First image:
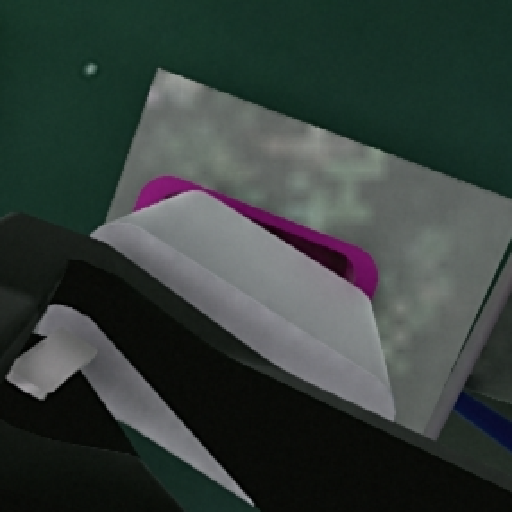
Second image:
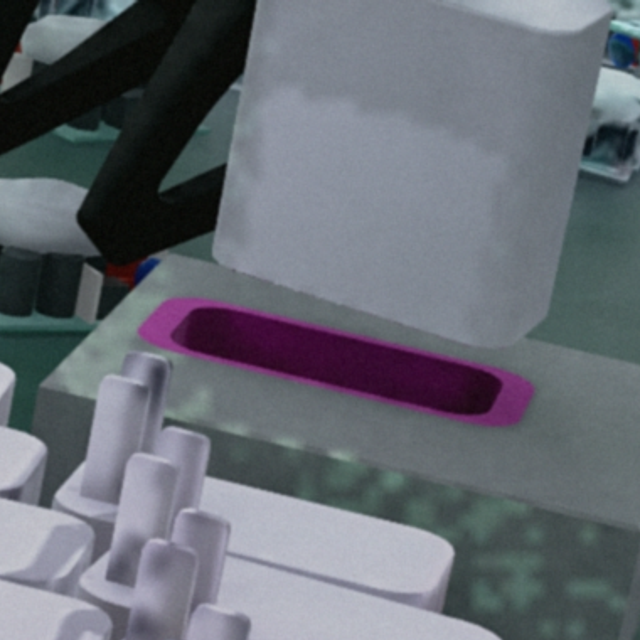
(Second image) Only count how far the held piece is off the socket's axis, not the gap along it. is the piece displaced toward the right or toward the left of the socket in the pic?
toward the right
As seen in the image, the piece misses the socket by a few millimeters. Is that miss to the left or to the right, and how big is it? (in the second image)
To the right, 4.0 mm
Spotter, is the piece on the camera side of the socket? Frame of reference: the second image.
Yes
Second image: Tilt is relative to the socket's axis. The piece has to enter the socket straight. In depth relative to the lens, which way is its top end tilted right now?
Toward the lens
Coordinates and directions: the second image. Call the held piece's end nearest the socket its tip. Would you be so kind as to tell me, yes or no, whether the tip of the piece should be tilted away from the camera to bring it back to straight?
No
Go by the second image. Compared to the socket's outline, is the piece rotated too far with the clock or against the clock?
with
